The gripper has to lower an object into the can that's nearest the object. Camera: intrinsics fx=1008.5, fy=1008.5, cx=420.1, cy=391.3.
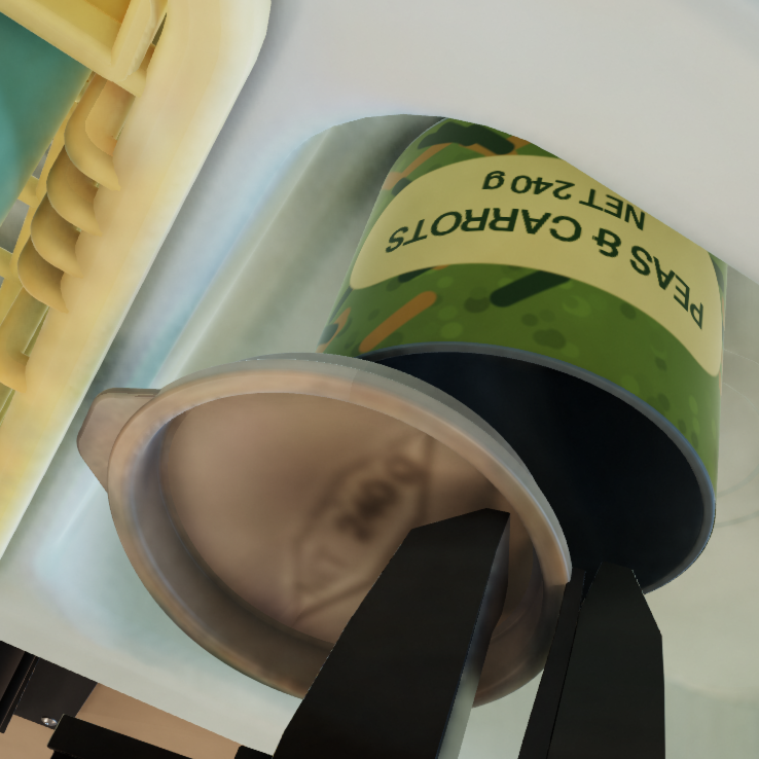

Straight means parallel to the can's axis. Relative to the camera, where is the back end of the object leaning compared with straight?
Toward the camera
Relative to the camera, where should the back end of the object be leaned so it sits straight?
Away from the camera
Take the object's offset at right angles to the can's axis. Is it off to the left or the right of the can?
left
